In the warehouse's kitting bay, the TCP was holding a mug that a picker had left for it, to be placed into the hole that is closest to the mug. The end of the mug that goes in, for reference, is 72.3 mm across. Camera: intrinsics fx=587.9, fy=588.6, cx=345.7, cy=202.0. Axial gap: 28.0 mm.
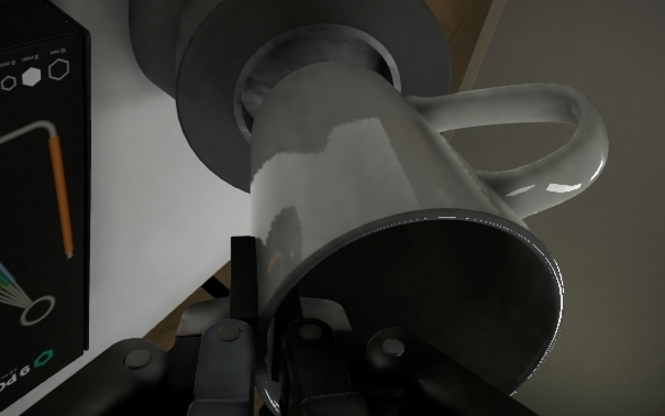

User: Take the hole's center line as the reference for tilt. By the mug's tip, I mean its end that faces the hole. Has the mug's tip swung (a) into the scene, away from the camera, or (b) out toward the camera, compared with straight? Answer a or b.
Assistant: a
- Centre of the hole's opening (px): (319, 102)
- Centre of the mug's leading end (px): (331, 137)
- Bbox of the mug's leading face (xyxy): [251, 60, 407, 205]
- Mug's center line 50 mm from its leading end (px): (354, 196)
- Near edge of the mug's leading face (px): (308, 64)
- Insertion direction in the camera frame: [-0.20, -0.68, 0.70]
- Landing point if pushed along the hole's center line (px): (320, 102)
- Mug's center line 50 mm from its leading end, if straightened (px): (354, 217)
